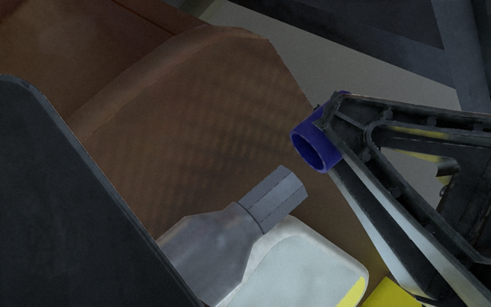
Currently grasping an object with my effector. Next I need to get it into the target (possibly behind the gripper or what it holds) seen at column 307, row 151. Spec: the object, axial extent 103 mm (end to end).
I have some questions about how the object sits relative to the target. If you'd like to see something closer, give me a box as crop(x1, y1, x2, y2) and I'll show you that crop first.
crop(140, 57, 390, 307)
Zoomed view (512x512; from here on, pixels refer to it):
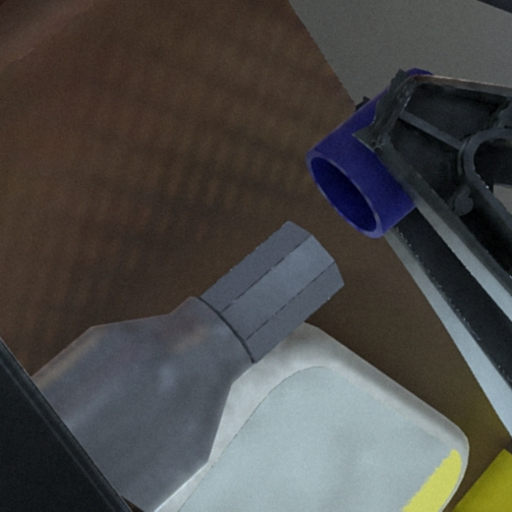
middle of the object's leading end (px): [312, 255]
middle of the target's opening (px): [343, 194]
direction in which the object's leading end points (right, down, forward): [0.74, -0.61, 0.28]
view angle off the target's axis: 72.5°
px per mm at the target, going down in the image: 6.3
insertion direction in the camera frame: [0.76, -0.61, 0.20]
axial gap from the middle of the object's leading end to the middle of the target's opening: 11.2 mm
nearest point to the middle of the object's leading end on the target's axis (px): [290, 237]
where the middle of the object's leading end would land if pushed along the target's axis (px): [365, 210]
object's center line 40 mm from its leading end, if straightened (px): [108, 426]

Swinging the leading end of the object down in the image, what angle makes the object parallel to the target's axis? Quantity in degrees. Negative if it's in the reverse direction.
+1.2

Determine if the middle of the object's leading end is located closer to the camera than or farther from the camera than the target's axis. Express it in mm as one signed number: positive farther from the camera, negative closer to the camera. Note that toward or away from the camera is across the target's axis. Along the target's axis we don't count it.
-3.3

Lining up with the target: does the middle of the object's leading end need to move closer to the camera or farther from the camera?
farther

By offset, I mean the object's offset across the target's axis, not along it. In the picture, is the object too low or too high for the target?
It's too low in the picture.

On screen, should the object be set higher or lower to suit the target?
higher

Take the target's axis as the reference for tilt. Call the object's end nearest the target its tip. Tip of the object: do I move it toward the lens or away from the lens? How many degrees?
Toward the lens, 4.5°

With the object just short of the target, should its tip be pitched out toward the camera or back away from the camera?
Out toward the camera
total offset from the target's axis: 5.4 mm
